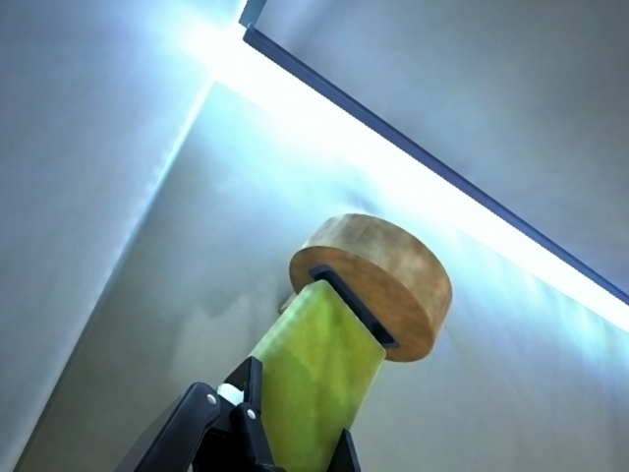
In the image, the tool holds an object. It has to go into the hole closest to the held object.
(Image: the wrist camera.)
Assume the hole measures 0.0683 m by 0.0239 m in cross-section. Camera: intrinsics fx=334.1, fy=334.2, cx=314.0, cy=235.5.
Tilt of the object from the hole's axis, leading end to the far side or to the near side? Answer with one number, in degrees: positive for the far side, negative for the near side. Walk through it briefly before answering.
If it were straight, the object would be seen about 63° from end-on
It's seen about 57° from end-on
Its rear end leans 63 - 57 = 6° to the near side, so its leading end points to the far side
Final answer: +6
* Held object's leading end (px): (347,317)
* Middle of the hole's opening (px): (353,308)
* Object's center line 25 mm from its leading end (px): (328,346)
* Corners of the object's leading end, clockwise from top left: (307,284), (326,277), (388,351), (366,353)
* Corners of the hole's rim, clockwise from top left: (311,275), (331,268), (397,343), (373,343)
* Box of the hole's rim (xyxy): [311, 268, 397, 343]
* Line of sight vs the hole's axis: 61 degrees
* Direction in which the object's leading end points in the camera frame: [0.52, -0.55, 0.65]
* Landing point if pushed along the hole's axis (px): (353,308)
